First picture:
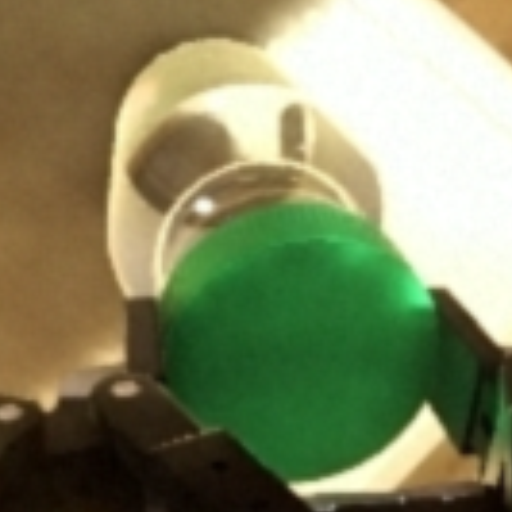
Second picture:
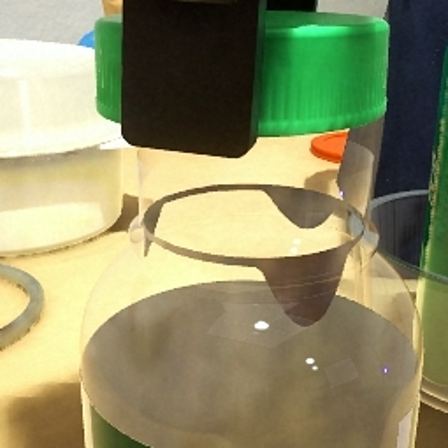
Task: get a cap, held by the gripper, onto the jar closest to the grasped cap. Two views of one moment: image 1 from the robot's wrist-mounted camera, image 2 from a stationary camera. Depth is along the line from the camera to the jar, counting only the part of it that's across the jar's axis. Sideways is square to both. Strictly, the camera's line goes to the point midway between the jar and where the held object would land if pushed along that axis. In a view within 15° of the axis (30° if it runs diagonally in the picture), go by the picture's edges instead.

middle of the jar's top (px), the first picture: x=265, y=269
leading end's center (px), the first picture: x=289, y=332
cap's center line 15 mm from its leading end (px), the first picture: x=303, y=368
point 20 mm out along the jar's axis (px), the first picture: x=278, y=305
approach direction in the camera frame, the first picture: [-0.01, -0.39, 0.92]
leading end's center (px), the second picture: x=241, y=104
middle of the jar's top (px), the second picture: x=253, y=224
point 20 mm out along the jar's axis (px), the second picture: x=255, y=136
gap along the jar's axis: 27.0 mm
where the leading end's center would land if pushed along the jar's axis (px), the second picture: x=239, y=225
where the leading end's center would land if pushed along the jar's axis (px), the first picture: x=270, y=279

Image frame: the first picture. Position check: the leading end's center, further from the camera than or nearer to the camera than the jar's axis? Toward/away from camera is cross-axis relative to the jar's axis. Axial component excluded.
further

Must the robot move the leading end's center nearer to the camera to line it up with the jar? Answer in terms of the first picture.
yes

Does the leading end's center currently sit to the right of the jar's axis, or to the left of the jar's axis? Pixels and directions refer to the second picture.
left

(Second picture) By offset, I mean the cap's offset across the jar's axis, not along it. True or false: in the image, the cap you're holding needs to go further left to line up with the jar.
False
